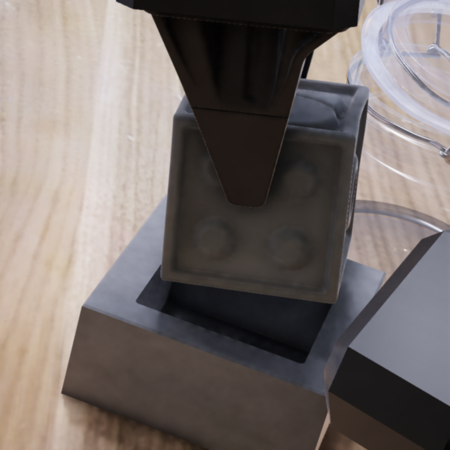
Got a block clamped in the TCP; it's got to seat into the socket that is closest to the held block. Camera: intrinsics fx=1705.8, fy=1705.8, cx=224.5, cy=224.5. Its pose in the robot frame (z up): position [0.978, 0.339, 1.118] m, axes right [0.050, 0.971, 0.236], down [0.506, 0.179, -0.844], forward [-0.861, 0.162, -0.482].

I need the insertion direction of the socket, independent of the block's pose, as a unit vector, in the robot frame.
[0.00, 0.00, -1.00]
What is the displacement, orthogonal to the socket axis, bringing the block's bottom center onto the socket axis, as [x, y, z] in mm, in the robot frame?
[0.9, -2.6, 0.0]
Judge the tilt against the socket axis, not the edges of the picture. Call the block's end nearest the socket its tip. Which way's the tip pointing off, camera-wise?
Toward the camera.
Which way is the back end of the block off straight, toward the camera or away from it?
Away from the camera, by 7.0°.
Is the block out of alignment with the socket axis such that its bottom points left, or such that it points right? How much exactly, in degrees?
Right, 9.8°
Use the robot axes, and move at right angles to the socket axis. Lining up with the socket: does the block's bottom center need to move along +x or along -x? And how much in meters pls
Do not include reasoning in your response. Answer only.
+x, 0.0009 m
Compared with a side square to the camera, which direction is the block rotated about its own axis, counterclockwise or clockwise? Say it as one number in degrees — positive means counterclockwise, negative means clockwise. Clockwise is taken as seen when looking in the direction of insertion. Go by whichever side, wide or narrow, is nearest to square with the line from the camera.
-5.5
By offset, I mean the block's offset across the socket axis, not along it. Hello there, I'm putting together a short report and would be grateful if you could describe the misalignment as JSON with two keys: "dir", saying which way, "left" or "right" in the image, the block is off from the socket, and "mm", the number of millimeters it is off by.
{"dir": "right", "mm": 2.3}
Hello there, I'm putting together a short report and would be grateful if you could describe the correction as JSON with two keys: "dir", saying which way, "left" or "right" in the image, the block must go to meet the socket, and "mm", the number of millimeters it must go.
{"dir": "left", "mm": 2.3}
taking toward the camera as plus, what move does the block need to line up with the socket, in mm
+1.5 mm
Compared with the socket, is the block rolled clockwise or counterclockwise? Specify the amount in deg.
Counterclockwise, 6.1°
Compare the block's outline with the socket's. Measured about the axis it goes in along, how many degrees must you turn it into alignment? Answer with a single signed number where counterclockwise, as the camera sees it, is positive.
-6.1 degrees
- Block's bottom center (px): (259, 260)
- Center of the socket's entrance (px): (242, 292)
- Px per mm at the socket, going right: 3.1
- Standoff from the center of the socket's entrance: 0.0121 m
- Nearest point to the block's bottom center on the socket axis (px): (251, 261)
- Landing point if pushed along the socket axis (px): (249, 292)
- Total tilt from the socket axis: 12.1°
